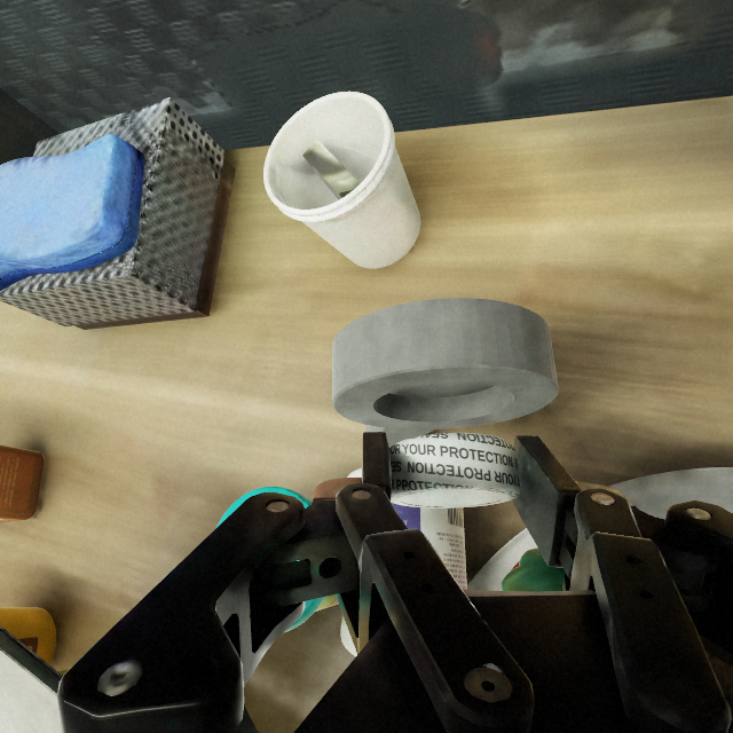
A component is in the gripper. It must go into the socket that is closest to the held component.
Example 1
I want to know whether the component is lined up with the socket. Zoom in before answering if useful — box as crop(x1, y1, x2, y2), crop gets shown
crop(290, 300, 580, 590)
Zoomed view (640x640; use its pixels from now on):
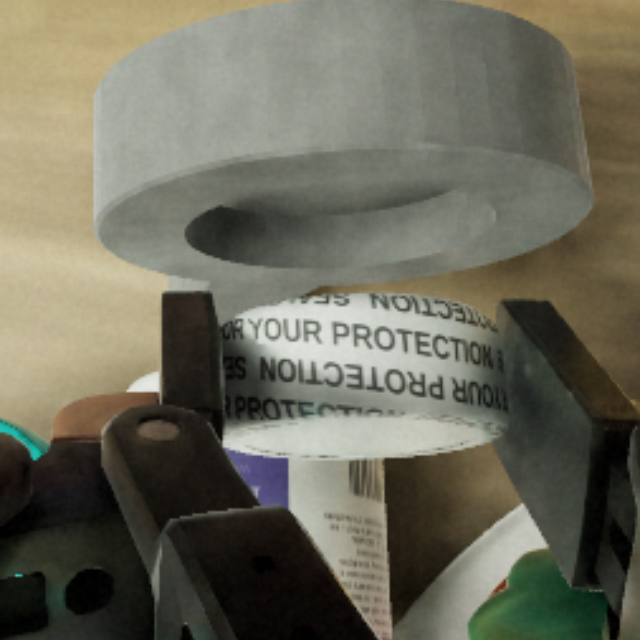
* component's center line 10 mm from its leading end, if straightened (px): (356, 400)

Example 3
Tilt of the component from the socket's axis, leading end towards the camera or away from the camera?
away

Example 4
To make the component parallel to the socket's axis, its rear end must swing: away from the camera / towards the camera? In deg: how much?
3° away
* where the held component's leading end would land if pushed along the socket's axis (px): (343, 218)
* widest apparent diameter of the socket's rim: 312 px
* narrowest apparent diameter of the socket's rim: 84 px
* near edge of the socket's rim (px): (334, 183)
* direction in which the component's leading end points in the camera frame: [-0.01, -0.92, 0.39]
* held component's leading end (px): (351, 328)
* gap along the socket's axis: 15.8 mm
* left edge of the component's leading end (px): (212, 334)
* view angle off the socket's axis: 74°
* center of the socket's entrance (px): (337, 230)

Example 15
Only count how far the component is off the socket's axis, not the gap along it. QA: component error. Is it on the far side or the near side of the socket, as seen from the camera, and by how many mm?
Near side, 6.1 mm

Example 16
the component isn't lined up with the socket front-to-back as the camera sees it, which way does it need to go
back, away from the camera
